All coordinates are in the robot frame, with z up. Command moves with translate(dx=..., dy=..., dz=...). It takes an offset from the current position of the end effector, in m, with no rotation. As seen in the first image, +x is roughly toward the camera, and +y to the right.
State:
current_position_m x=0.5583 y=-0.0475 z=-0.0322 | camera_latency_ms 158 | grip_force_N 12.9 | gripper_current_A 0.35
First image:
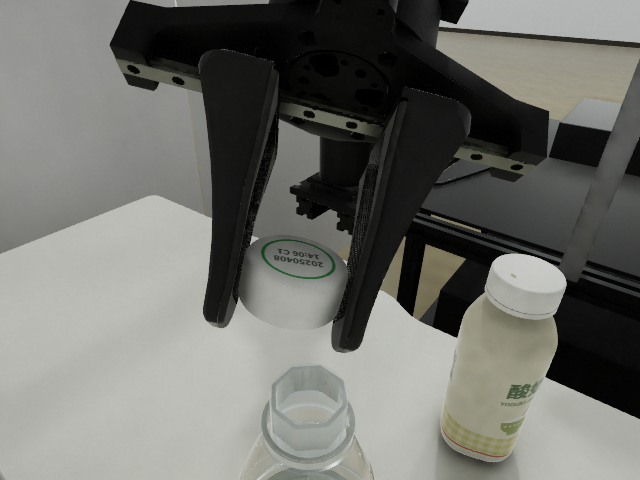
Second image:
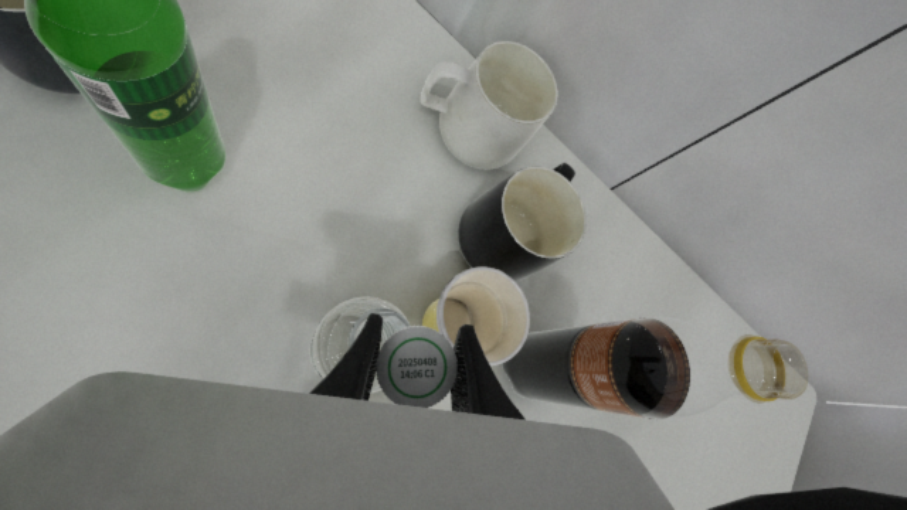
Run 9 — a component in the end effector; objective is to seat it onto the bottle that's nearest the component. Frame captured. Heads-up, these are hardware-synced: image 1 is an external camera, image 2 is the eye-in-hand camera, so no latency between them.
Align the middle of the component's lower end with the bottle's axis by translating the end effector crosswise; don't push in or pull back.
translate(dx=0.0125, dy=0.0048, dz=0.0000)
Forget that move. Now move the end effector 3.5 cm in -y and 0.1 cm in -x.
translate(dx=-0.0010, dy=-0.0350, dz=0.0000)
